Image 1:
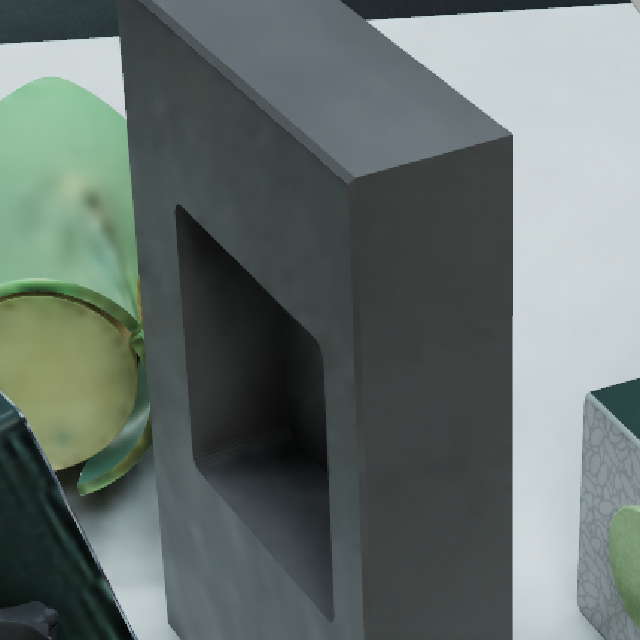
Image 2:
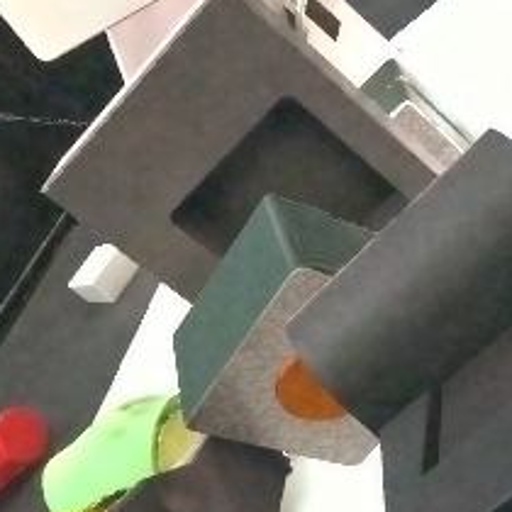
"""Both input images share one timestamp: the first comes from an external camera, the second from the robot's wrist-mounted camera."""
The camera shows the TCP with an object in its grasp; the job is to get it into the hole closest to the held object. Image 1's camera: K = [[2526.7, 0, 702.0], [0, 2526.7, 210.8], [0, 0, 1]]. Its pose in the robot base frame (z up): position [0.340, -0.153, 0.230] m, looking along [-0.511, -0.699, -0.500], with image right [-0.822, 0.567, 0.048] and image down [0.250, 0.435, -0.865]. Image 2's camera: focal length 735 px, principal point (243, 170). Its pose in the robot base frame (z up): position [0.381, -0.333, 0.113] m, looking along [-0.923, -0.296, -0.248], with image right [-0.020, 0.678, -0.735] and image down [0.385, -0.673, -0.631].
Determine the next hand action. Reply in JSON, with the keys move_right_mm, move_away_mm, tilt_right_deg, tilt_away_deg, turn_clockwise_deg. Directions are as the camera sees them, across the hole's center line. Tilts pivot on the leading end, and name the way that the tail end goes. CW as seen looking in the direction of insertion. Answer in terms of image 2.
{"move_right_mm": 0.0, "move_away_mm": -4.9, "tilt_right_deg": -11, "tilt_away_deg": -11, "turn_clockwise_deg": 12}
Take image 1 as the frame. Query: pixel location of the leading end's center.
(44, 486)
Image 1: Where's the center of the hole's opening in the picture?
(253, 410)
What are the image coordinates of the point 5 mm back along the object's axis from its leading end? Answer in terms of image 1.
(4, 509)
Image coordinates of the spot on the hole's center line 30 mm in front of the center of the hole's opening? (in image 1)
(5, 489)
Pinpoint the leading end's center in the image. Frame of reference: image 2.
(298, 292)
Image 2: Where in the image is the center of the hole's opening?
(290, 212)
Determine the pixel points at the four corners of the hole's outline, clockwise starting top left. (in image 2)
(286, 91), (417, 206), (294, 318), (166, 217)
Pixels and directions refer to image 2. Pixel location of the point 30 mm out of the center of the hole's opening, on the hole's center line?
(297, 286)
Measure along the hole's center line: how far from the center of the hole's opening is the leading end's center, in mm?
24.5 mm
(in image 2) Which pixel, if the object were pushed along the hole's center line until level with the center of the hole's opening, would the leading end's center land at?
(292, 232)
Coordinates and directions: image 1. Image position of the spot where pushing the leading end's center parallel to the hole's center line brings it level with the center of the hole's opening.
(242, 422)
